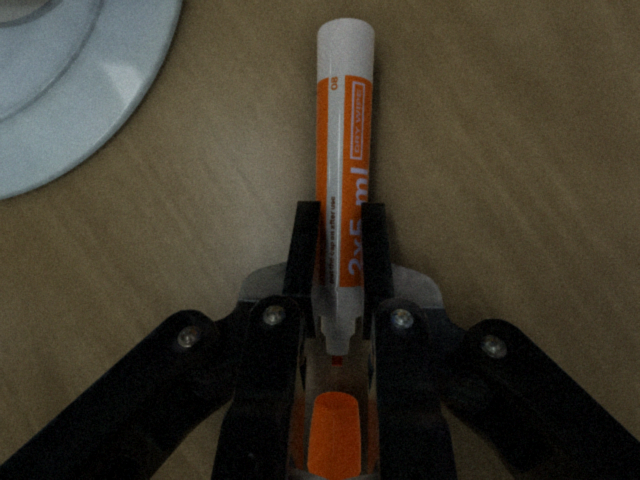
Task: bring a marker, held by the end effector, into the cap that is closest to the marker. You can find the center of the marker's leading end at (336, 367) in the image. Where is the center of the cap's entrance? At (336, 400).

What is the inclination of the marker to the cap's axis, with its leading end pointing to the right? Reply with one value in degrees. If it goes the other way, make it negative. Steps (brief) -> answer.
Leading end at (336, 367)
50 mm back along its center line: (340, 221)
If it were straight, that would be at (342, 221)
The difference has a component of 1.7 px to the left
At about 2.97 px/mm, that's 1.7 / 2.97 = 0.6 mm
Its rear end leans asin(0.6 / 50) = 1° that way, so its leading end points to the right
So: 1
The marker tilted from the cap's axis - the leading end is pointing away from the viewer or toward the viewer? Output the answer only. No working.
Away
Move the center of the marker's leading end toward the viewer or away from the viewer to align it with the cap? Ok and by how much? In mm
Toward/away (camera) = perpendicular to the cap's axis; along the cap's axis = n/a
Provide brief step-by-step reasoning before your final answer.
Leading end at (336, 367), cap at (336, 400)
Gap along the axis ≈ 12.1 mm
Pushed straight in, it lands at (335, 403)
Its miss has a component of 2.5 px toward the viewer
Scale that way ≈ 1.36 px/mm
Offset = 2.5 / 1.36 = 1.8 mm
So: Away, 1.8 mm
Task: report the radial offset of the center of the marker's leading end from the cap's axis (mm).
1.8 mm
